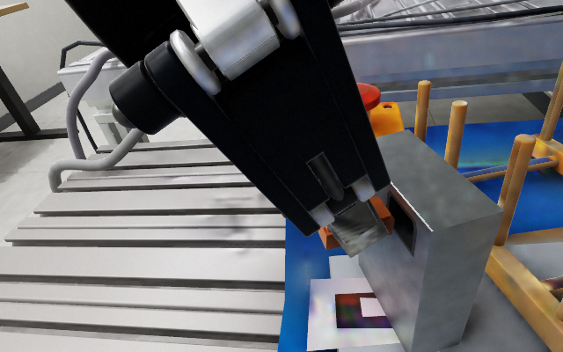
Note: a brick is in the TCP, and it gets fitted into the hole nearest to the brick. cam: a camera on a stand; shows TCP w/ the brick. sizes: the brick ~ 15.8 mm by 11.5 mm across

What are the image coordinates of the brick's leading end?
(386,213)

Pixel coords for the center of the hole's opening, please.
(400,221)

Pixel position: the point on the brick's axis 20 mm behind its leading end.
(345,222)

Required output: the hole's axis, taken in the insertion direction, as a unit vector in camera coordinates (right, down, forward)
[0.96, -0.25, 0.10]

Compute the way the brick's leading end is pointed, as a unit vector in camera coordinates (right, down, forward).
[0.97, -0.19, 0.14]

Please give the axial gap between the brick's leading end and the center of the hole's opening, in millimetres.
3

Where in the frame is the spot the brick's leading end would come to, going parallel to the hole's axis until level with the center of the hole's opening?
(391,211)

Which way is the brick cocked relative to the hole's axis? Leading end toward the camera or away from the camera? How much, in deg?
3° away

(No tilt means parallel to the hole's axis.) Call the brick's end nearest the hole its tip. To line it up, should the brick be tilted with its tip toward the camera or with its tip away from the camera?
Tilt it 3° with its tip toward the camera.

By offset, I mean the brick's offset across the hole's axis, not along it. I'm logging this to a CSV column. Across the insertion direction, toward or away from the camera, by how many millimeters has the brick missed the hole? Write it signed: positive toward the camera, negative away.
-5
